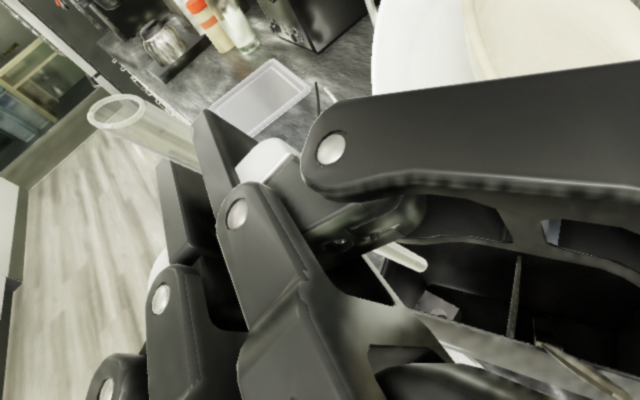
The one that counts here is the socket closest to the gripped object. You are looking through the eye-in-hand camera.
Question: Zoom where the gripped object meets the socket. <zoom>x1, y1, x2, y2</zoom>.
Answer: <zoom>370, 210, 500, 340</zoom>
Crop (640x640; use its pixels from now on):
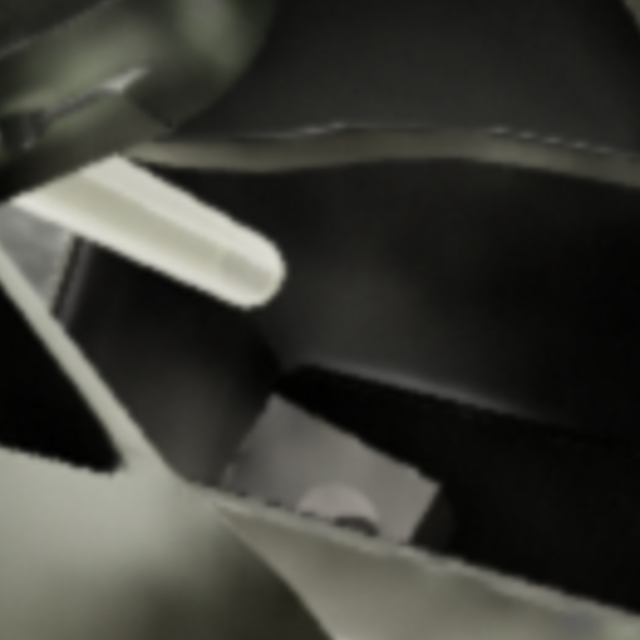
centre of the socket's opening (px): (335, 522)
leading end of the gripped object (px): (247, 271)
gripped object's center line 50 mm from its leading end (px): (109, 200)
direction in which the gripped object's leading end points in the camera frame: [0.57, 0.32, 0.76]
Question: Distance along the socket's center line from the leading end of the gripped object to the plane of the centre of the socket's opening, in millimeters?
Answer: Can't tell exactly from this far: probably 70 to 104 mm. A closer look would help.
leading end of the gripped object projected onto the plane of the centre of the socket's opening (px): (350, 470)
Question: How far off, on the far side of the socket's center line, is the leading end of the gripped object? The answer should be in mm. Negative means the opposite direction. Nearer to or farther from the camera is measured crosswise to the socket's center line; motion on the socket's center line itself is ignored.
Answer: +7.3
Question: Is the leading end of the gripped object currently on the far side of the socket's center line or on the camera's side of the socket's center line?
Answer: far side
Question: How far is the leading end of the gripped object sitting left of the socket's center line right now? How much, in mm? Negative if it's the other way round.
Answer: -6.9
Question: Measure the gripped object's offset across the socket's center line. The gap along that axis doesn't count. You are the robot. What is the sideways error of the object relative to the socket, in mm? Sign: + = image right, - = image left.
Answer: +6.9 mm
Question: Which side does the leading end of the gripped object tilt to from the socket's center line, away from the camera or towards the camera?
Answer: away
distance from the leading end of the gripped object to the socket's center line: 10.1 mm
